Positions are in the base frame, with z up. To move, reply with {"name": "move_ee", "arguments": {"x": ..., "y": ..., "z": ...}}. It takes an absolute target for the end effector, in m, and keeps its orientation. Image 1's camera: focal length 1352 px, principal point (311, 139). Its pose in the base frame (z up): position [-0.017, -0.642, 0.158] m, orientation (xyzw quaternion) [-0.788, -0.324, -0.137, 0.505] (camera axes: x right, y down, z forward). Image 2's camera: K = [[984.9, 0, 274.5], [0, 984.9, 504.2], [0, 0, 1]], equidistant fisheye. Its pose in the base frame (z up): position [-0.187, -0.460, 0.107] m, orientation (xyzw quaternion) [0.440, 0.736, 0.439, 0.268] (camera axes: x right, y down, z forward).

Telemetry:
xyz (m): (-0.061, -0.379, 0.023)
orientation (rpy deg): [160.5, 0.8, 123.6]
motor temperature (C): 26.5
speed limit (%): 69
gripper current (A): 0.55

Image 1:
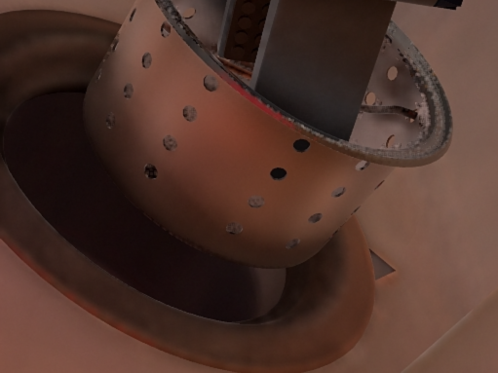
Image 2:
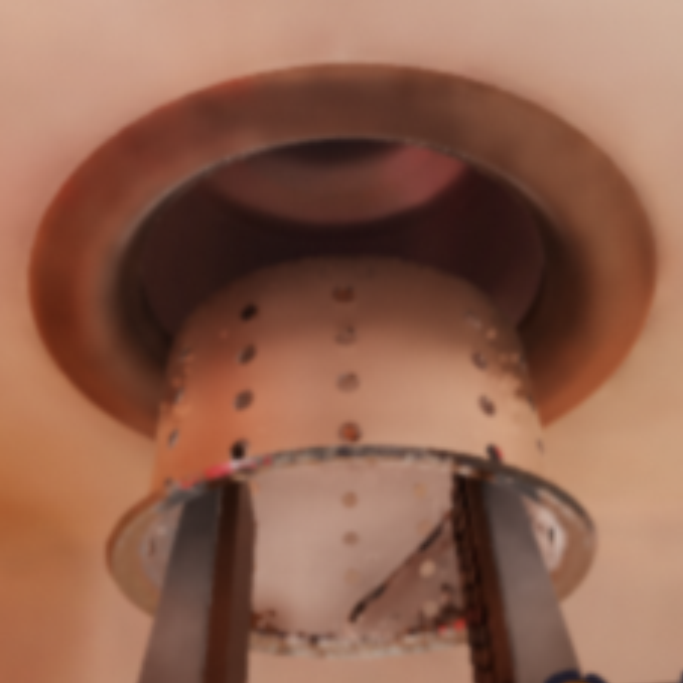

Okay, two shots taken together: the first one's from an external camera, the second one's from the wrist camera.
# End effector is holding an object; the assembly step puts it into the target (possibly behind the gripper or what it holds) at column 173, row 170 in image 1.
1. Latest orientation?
[160.5, 0.8, 123.6]
